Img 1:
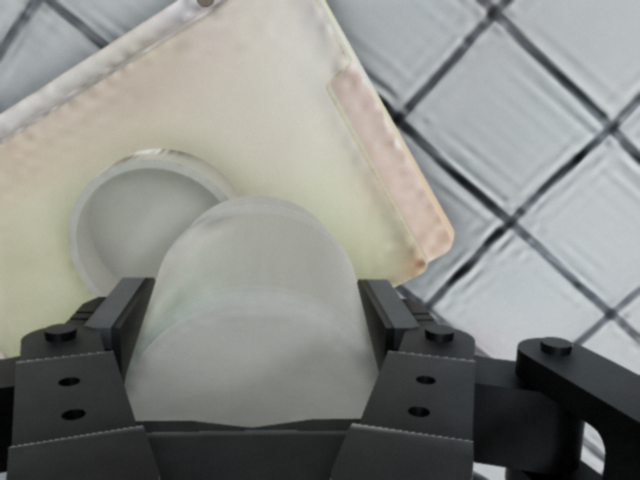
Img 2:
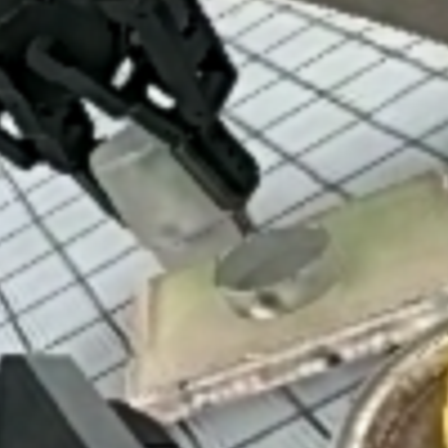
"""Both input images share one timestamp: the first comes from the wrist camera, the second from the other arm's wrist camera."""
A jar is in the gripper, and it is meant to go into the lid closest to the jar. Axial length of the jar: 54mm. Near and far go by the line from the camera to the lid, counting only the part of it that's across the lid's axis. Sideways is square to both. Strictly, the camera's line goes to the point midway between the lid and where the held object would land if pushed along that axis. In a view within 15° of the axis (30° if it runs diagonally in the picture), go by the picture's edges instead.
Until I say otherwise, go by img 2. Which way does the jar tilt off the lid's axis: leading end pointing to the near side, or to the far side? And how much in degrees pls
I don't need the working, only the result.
6° to the near side
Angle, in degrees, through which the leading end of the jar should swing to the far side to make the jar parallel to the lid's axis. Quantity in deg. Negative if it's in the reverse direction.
6
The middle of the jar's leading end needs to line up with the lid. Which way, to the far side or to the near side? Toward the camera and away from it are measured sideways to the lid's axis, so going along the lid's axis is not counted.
near side
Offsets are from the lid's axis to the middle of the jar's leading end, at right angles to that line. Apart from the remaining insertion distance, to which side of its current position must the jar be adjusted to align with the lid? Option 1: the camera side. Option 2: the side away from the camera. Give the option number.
1
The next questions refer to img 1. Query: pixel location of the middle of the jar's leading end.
(258, 271)
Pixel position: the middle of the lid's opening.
(157, 246)
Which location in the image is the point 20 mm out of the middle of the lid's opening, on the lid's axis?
(137, 277)
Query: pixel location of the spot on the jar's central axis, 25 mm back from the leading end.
(256, 324)
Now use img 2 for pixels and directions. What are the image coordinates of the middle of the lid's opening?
(269, 257)
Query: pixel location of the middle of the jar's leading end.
(206, 242)
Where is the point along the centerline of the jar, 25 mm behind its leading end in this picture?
(175, 192)
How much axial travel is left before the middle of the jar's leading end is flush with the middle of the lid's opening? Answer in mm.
7 mm
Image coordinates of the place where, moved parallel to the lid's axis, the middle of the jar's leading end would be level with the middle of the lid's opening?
(215, 257)
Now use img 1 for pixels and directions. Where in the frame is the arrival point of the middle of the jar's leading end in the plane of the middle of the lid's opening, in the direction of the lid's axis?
(260, 260)
